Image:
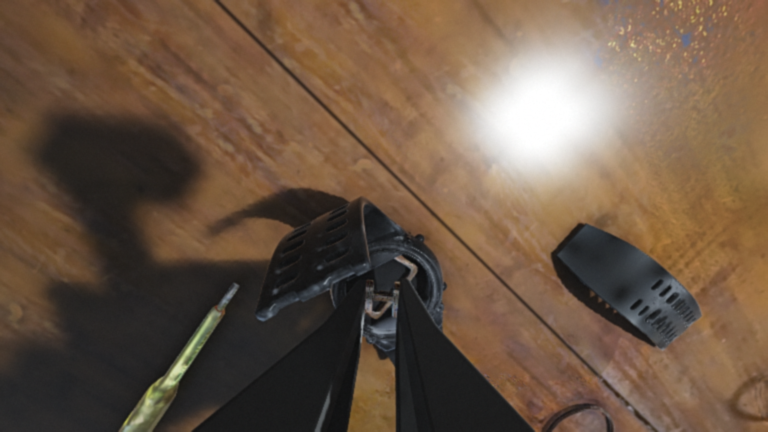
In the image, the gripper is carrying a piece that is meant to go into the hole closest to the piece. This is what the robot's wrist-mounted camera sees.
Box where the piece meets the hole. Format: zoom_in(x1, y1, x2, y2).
zoom_in(290, 170, 480, 360)
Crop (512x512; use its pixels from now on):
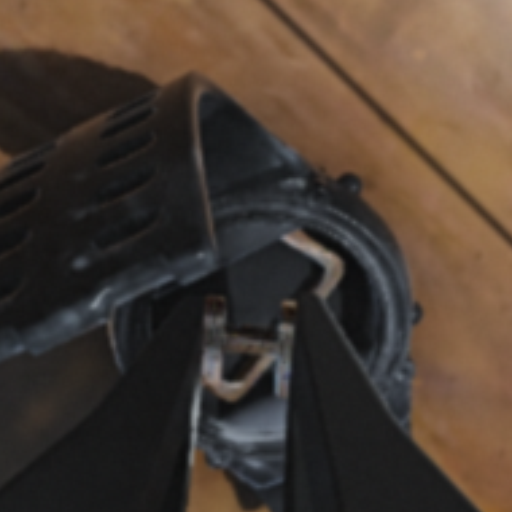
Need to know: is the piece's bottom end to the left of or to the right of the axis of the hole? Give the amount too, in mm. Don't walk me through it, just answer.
Left, 2.2 mm
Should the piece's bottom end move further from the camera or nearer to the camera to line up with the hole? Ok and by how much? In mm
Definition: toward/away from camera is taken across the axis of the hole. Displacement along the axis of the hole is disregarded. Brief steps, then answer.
Leading end at [250, 339], hole at [265, 333]
Gap along the axis ≈ 7.5 mm
Pushed straight in, it lands at [247, 314]
Its miss has a component of 21.7 px nearer to the camera
Scale that way ≈ 6.0 px/mm
Offset = 21.7 / 6.0 = 3.6 mm
So: Further, 3.6 mm
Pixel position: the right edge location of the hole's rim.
[382, 317]
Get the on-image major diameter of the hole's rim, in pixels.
237 px
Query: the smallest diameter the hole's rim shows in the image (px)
212 px
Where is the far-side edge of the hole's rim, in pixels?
[278, 436]
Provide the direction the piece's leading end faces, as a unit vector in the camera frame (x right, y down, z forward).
[0.05, -0.32, 0.95]
